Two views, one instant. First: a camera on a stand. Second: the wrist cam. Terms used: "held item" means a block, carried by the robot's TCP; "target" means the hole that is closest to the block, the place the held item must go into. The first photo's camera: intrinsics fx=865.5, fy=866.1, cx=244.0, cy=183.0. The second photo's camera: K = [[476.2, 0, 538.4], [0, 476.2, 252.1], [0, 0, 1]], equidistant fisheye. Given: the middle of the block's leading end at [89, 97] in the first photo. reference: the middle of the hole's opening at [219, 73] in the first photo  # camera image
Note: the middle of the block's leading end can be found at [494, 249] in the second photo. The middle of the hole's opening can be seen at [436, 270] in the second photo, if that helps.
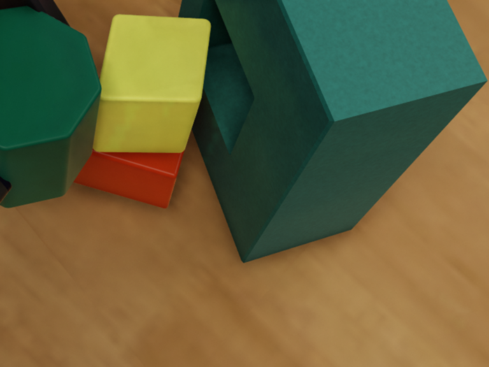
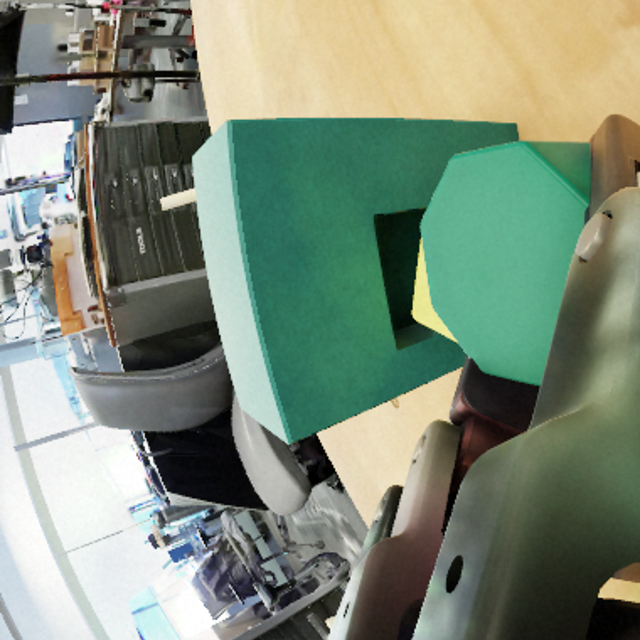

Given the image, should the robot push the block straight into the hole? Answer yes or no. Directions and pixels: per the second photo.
No. Tilt the block's rear end 2° toward the top of the picture, pivoting on its leading end. Shift the block 4.6 mm toward the bottom of the picture and 20.4 mm to the far side. Then slide it straight in.

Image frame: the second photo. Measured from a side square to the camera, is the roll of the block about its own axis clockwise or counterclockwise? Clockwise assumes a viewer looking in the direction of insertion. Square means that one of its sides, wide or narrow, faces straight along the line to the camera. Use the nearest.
counterclockwise
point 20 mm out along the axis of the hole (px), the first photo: [156, 88]
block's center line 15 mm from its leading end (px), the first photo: [32, 108]
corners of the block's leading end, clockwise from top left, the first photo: [84, 29], [104, 93], [94, 158], [77, 101]
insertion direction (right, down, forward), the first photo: [0.92, -0.26, 0.30]
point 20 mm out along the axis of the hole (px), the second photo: [483, 269]
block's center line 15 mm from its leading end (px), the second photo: [552, 248]
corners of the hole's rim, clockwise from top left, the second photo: [372, 214], [471, 201], [488, 315], [397, 350]
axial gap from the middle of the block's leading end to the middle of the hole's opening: 43.1 mm
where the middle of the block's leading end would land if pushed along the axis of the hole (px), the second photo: [379, 256]
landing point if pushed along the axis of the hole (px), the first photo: [240, 62]

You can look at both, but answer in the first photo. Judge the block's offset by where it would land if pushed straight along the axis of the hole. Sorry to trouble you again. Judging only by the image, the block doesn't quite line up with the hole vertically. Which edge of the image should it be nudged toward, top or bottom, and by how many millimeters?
Bottom, 1.7 mm
